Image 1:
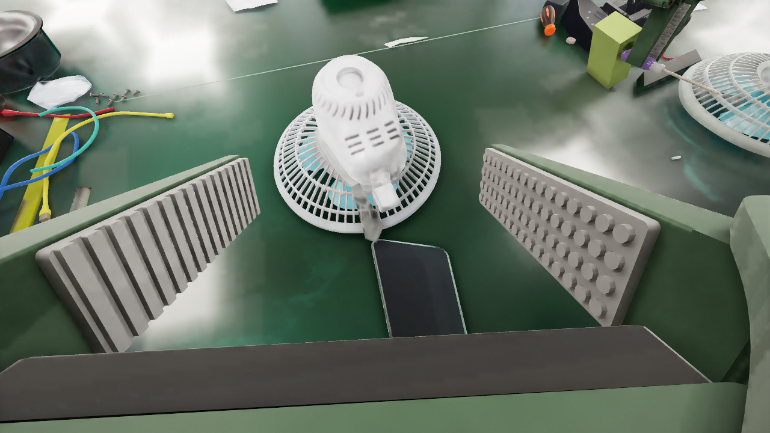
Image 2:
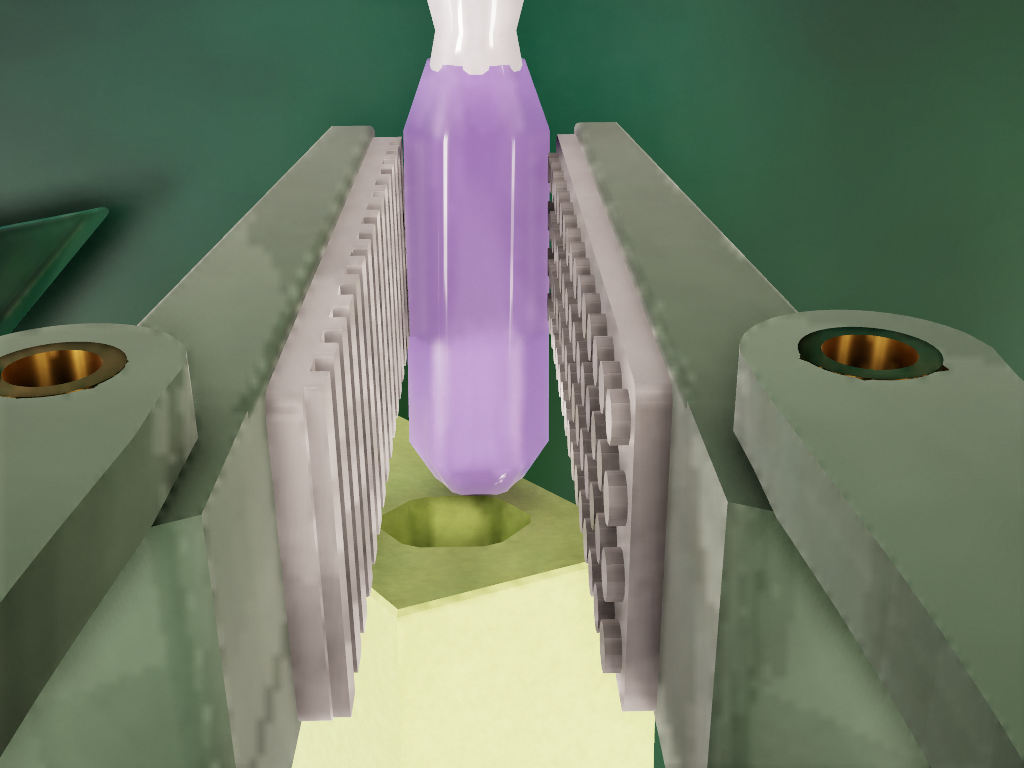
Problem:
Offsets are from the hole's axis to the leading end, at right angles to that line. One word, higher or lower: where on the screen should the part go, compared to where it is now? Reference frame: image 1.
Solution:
higher
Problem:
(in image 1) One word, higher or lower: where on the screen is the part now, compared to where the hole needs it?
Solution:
lower
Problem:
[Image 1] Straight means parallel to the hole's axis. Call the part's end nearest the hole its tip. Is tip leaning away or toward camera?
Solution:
away
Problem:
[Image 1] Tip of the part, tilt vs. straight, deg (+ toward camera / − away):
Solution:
-5°
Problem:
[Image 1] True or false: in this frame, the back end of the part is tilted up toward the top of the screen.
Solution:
True
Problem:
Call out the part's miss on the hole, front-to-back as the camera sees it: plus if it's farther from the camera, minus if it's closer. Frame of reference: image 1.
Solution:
+0.7 mm
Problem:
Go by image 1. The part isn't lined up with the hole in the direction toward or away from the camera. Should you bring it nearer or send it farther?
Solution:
Nearer
